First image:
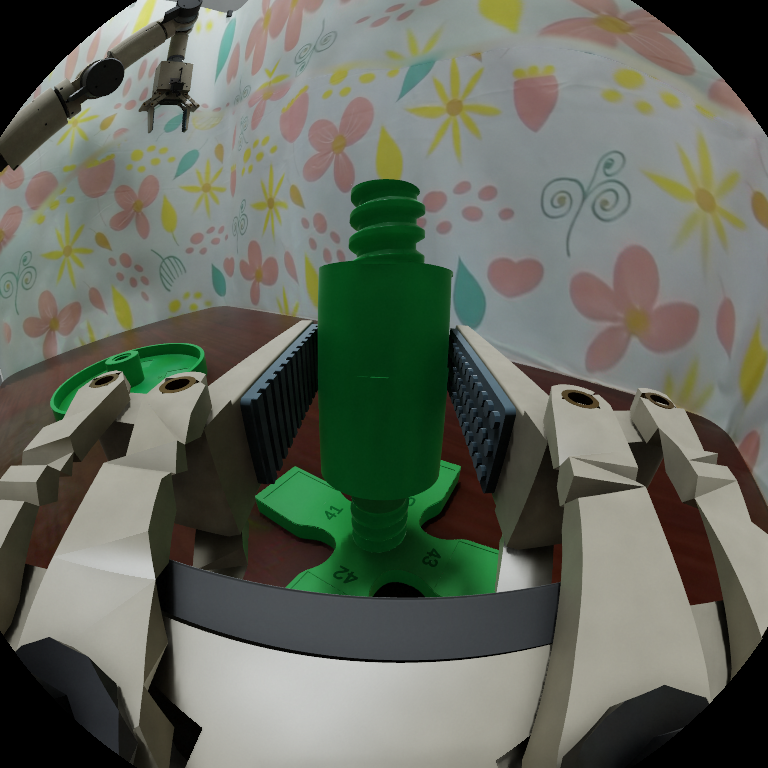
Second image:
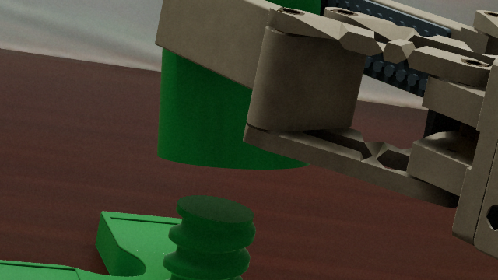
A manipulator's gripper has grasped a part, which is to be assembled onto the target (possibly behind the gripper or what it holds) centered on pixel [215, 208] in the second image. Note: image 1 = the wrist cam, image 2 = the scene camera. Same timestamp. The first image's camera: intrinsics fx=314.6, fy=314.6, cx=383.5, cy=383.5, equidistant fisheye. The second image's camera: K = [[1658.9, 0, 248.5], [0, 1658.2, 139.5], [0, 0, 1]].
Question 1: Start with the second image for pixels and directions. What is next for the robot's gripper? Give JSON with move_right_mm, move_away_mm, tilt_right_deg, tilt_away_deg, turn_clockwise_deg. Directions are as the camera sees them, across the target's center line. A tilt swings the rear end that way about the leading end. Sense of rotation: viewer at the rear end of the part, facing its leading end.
{"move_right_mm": -2.2, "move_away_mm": 1.3, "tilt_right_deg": 8, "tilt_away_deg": -8, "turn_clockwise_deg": 0}
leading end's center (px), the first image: [380, 467]
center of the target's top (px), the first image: [378, 493]
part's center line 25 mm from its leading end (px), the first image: [382, 400]
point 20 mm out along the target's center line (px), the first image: [379, 453]
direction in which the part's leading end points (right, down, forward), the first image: [-0.03, 0.97, 0.22]
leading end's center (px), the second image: [234, 158]
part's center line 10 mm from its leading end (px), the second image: [236, 121]
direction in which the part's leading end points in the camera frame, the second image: [-0.06, 0.99, 0.12]
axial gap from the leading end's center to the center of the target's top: 16 mm
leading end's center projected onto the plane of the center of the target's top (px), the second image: [223, 211]
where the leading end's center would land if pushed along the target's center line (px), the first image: [379, 497]
